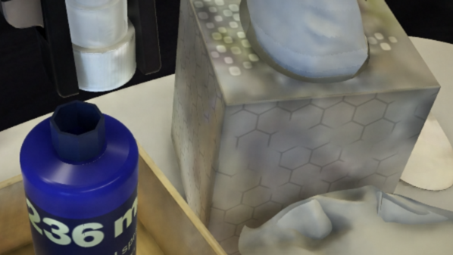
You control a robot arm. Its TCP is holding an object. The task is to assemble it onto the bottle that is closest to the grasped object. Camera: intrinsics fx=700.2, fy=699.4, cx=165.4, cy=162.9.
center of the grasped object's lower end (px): (98, 66)
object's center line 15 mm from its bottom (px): (96, 33)
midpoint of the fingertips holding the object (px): (102, 73)
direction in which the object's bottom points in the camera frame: [-0.02, 0.67, 0.74]
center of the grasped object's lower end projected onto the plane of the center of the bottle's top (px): (100, 130)
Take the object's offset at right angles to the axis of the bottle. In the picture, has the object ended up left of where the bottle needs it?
No
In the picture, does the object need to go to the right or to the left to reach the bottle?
It needs to go to the left.
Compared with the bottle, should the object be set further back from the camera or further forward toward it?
Further back
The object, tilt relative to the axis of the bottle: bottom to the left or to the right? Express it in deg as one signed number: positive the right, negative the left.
1
